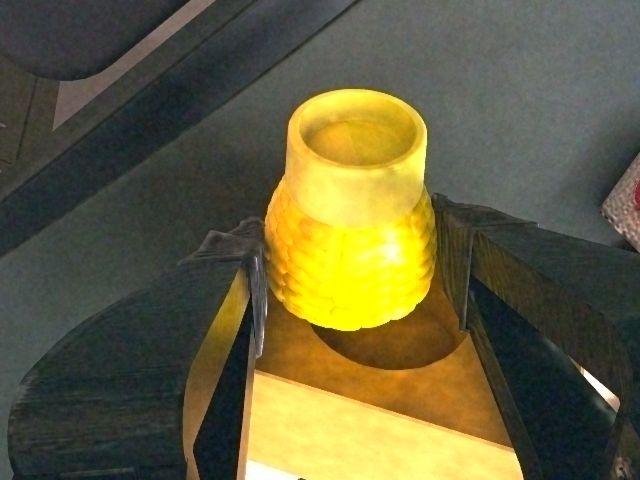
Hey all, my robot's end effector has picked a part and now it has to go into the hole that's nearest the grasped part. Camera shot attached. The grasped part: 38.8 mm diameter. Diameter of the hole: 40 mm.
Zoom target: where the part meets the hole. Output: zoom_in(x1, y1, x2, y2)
zoom_in(200, 0, 580, 380)
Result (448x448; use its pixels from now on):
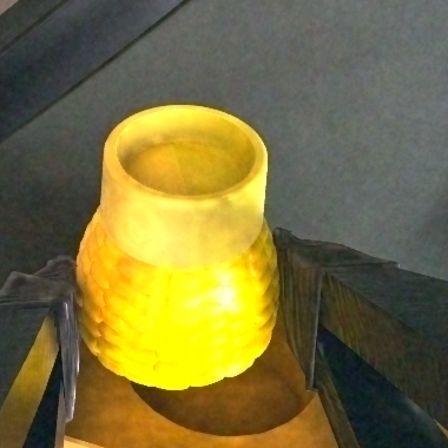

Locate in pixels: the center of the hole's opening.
(221, 350)

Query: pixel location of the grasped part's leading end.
(173, 313)

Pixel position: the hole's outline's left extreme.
(121, 338)

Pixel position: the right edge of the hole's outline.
(323, 363)

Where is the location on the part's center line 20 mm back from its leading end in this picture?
(179, 237)

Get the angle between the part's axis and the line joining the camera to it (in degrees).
41

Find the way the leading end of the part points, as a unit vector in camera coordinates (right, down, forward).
[-0.02, 0.69, 0.73]

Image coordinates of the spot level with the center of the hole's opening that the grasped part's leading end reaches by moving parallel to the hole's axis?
(171, 340)

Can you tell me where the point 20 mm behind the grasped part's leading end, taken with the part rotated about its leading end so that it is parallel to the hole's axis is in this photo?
(180, 237)

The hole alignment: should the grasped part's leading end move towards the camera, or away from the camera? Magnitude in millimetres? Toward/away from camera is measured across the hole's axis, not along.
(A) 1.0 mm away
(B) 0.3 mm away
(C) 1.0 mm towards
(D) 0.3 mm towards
C

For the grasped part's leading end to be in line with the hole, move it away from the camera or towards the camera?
towards
